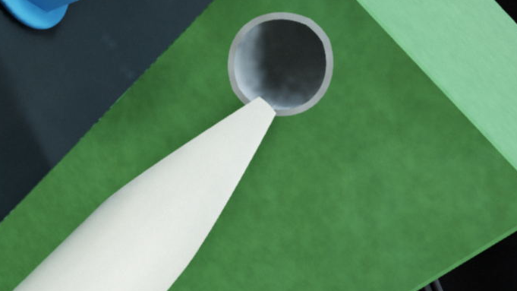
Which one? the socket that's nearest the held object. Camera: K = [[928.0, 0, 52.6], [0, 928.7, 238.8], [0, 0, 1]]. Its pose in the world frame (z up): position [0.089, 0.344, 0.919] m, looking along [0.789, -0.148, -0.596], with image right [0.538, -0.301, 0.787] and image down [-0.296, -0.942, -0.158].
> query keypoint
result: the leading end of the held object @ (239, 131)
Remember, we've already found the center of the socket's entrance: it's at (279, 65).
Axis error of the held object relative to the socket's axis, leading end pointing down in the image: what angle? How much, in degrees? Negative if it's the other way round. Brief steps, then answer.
Leading end at (239, 131)
30 mm back along its center line: (138, 241)
If it were straight, that would be at (151, 224)
The difference has a component of 20.8 px down in the image
At about 7.59 px/mm, that's 20.8 / 7.59 = 2.7 mm
Its rear end leans asin(2.7 / 30) = 5° that way, so its leading end points up in the image
Answer: -5

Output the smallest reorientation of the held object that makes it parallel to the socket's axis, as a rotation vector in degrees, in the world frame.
[-1, 5, -3]

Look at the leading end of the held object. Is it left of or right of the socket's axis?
left

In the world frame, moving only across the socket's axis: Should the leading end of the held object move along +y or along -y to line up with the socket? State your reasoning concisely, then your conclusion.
Move right ≈ 0.8 mm, along [0.07, -0.43, 0.90]
Move down in the image ≈ -5.5 mm, along [0.14, -0.89, -0.44]
y: 0.8 × -0.43 + -5.5 × -0.89 = 4.6 mm
Answer: +y

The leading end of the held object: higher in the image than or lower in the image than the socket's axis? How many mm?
5.5 mm lower

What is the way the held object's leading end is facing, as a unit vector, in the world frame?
[0.97, 0.22, 0.09]

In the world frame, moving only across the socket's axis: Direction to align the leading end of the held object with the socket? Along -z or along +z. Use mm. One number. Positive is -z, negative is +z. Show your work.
Move right ≈ 0.8 mm, along [0.07, -0.43, 0.90]
Move down in the image ≈ -5.5 mm, along [0.14, -0.89, -0.44]
z: 0.8 × 0.9 + -5.5 × -0.44 = 3.1 mm
Answer: -3.1

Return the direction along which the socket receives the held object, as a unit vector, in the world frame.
[0.99, 0.16, 0.00]

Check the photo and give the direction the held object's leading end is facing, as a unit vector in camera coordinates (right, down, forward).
[0.53, -0.50, 0.68]

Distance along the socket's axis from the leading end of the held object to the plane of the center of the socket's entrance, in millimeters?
13.3 mm

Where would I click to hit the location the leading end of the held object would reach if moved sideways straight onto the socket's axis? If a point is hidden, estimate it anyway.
(249, 94)

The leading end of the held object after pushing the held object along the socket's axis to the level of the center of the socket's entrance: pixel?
(269, 100)
